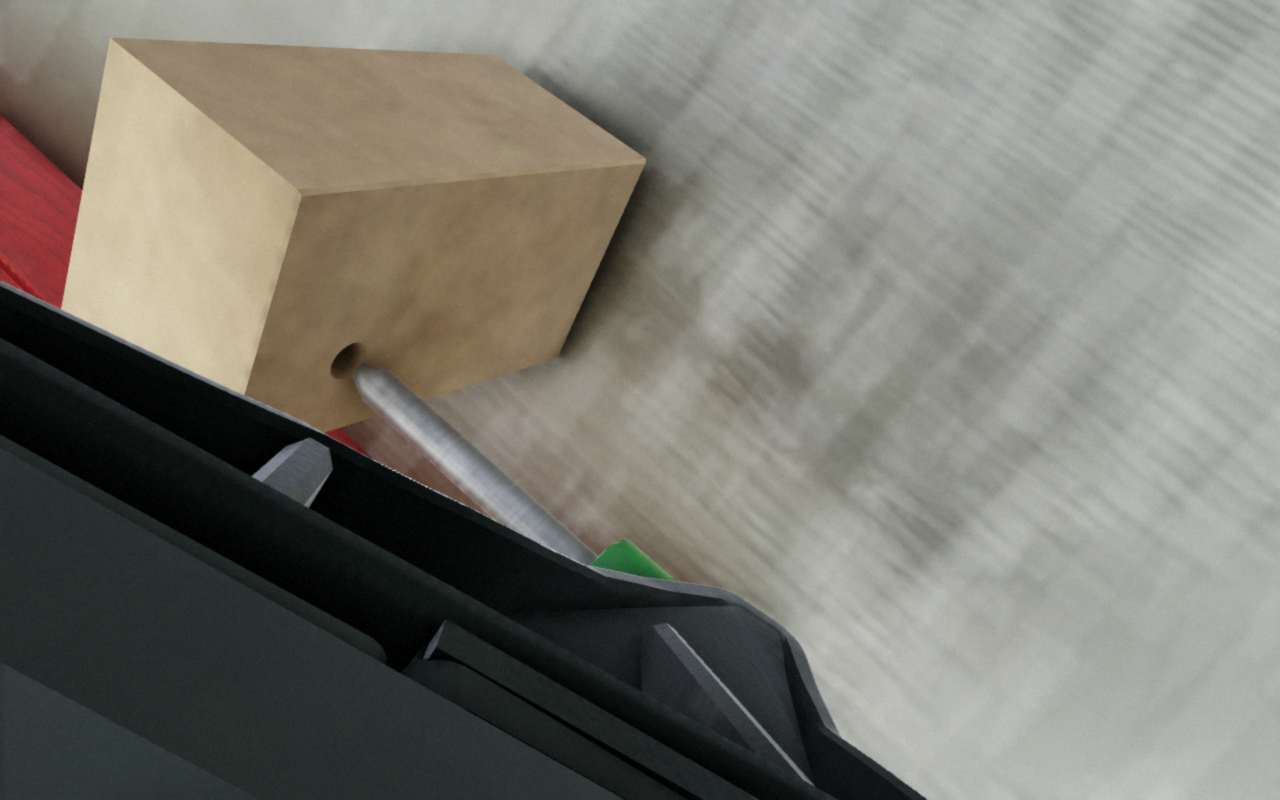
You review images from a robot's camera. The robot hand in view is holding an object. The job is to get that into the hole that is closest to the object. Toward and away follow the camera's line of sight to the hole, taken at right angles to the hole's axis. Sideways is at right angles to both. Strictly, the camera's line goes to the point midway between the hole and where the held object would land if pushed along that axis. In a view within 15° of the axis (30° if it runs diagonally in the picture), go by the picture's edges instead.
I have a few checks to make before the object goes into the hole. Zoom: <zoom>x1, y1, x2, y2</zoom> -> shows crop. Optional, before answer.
<zoom>300, 300, 490, 490</zoom>
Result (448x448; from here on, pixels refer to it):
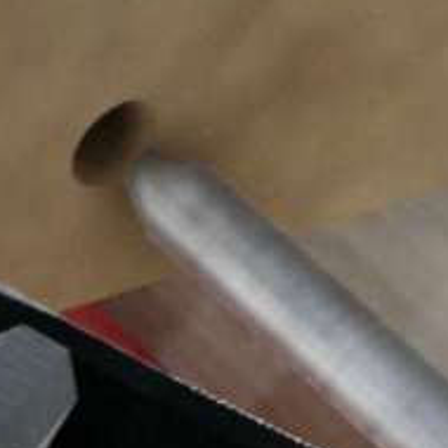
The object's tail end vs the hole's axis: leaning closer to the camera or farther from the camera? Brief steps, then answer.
If it were straight, the object would be seen about 59° from end-on
It's seen about 62° from end-on
Its tail end leans 62 - 59 = 3° farther from the camera, so its leading end points closer to the camera
So: farther
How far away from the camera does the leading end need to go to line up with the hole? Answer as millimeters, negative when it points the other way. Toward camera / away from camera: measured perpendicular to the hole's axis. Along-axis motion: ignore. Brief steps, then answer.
Leading end at (139, 165), hole at (114, 143)
Gap along the axis ≈ 0.4 mm
Pushed straight in, it lands at (135, 161)
Its miss has a component of 27.6 px farther from the camera
Scale that way ≈ 8.42 px/mm
Offset = 27.6 / 8.42 = 3.3 mm
So: -3.3
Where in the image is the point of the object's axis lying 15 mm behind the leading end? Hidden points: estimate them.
(300, 309)
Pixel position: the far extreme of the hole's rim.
(135, 162)
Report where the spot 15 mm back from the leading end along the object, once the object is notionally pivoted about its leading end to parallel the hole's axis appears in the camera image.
(298, 302)
